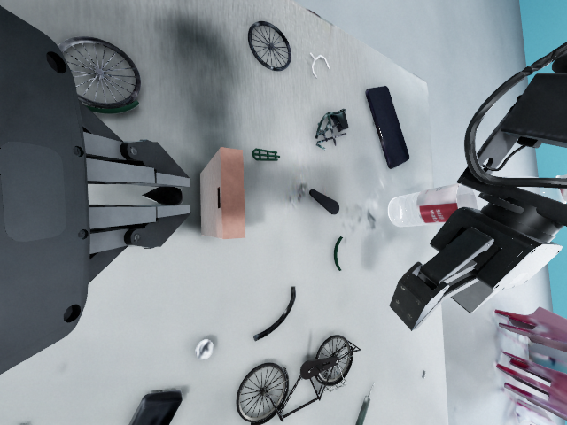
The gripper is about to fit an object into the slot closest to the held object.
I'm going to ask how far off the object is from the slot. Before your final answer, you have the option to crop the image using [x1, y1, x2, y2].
[120, 130, 240, 250]
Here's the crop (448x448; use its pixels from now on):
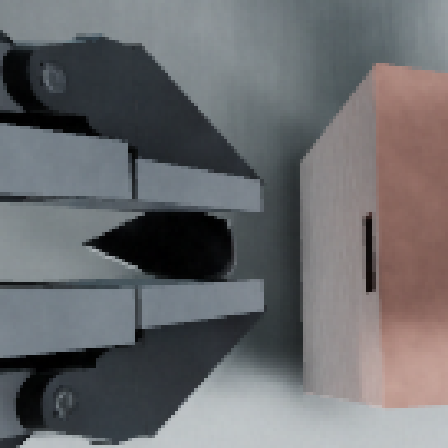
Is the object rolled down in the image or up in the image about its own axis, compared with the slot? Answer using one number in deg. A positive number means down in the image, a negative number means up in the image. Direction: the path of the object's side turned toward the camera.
-8
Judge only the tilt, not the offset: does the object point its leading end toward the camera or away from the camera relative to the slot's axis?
Toward
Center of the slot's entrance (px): [369, 253]
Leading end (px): [234, 248]
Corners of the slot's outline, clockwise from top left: [363, 217], [372, 211], [374, 291], [365, 294]
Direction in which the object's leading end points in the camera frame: [0.96, 0.01, 0.27]
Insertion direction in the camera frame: [0.86, -0.01, 0.50]
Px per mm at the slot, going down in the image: 4.7
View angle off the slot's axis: 77°
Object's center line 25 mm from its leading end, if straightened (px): [81, 244]
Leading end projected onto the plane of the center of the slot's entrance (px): [372, 252]
